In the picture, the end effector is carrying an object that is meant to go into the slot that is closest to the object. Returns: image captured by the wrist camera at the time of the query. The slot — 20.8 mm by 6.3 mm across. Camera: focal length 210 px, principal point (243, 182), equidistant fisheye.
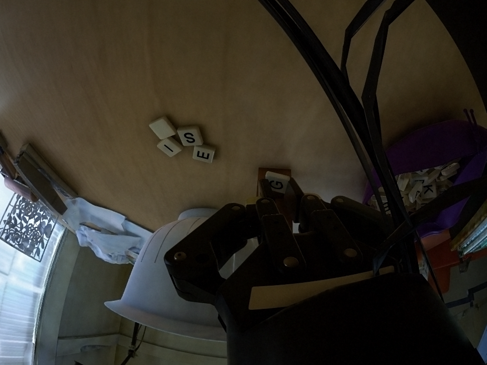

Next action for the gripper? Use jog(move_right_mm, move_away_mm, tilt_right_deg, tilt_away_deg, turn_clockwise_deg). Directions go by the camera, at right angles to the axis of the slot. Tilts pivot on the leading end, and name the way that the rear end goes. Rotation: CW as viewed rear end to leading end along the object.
jog(-0.4, 0.0, 1, -1, -14)
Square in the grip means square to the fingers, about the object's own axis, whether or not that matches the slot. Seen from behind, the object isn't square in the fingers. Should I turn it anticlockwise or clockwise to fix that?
anticlockwise
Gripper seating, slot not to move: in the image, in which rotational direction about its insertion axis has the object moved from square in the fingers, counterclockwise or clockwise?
Clockwise
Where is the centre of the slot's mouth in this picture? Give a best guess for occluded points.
(274, 195)
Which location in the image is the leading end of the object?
(276, 189)
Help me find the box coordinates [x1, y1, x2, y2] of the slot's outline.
[262, 191, 286, 199]
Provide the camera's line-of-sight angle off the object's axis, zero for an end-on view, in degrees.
35.7
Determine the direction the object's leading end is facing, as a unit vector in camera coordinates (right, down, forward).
[0.05, 0.61, 0.79]
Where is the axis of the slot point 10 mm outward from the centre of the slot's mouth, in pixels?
(275, 189)
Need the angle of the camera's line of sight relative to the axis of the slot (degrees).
33.4
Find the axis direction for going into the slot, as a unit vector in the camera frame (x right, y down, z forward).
[0.04, 0.60, 0.80]
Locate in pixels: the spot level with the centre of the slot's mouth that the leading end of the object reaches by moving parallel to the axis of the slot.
(275, 195)
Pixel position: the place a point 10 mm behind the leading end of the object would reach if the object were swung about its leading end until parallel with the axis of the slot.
(277, 182)
